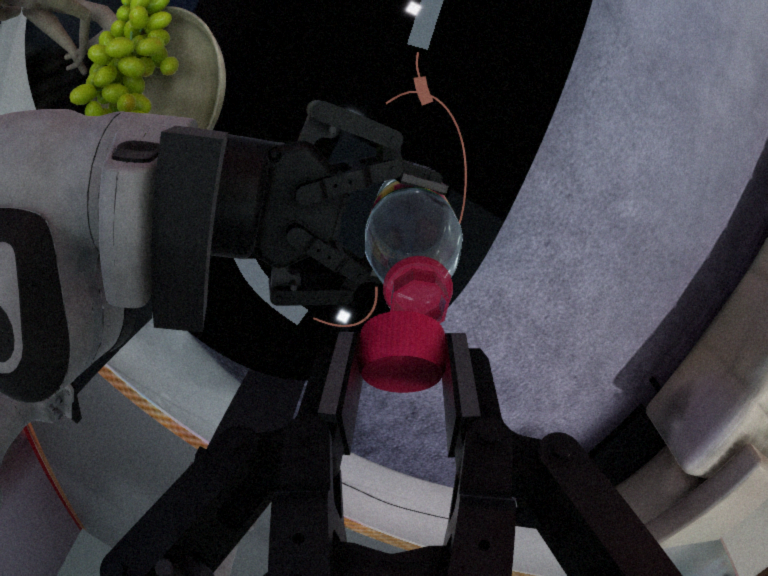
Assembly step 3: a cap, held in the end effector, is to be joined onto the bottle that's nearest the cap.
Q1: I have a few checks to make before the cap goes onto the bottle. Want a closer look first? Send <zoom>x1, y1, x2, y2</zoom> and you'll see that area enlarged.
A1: <zoom>340, 270, 480, 410</zoom>
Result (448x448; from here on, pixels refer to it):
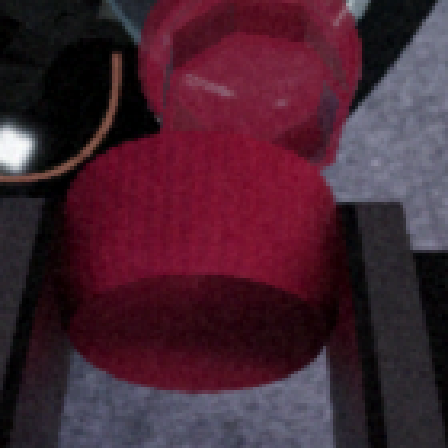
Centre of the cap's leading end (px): (200, 213)
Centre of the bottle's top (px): (254, 119)
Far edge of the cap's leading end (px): (205, 281)
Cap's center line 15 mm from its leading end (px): (197, 330)
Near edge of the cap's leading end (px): (193, 130)
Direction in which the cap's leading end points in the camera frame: [0.05, -0.75, 0.66]
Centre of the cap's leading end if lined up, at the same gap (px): (260, 211)
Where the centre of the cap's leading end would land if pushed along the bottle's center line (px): (201, 120)
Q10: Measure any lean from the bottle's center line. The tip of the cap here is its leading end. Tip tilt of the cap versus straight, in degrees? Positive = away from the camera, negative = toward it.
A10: -22.5°
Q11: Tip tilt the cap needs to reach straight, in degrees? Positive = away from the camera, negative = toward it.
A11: +22.5°
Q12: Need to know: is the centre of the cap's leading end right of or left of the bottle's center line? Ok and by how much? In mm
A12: Left, 7 mm
